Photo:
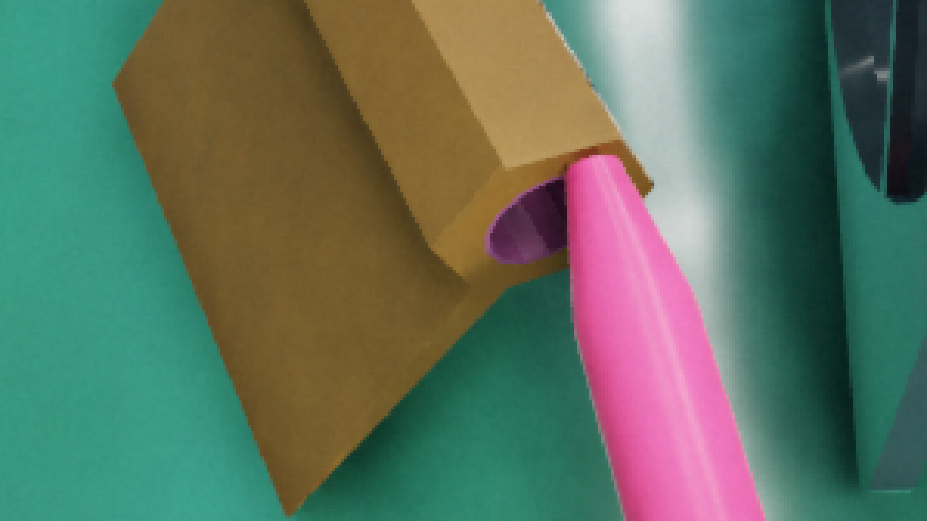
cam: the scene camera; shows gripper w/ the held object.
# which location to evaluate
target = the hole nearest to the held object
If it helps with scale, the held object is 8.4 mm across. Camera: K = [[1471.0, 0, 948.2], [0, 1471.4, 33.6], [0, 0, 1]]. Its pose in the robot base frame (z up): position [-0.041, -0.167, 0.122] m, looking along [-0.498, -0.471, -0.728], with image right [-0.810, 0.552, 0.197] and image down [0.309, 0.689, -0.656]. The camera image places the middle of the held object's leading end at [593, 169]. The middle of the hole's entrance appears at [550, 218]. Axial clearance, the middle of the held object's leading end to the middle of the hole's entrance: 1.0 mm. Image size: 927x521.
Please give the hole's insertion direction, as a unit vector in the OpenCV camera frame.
[-0.55, -0.69, 0.47]
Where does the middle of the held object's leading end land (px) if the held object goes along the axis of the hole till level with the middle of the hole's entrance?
[586, 159]
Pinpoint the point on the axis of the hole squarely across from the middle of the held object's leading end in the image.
[556, 228]
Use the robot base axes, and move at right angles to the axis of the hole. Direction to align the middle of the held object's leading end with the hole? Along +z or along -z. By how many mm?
6 mm -z
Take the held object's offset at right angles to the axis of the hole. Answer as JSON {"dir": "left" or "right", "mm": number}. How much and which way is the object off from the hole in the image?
{"dir": "right", "mm": 4}
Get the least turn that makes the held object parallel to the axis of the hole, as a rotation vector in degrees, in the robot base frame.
[7, 0, 11]
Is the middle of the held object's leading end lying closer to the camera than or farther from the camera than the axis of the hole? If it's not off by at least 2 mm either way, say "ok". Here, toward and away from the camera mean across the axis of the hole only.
Closer
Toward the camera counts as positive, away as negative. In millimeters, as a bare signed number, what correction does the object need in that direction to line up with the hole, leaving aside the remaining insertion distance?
-5
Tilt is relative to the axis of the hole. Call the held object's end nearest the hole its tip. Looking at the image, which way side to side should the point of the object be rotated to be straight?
Left
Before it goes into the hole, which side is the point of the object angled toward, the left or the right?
It's angled toward the right.
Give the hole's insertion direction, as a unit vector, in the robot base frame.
[0.00, -1.00, 0.00]
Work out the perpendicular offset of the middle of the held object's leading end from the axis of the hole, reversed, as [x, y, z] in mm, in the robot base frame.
[2.8, 0.0, -5.7]
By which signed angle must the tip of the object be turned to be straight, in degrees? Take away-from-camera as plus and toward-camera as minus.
+3°
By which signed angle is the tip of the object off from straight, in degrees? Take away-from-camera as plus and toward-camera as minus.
-3°
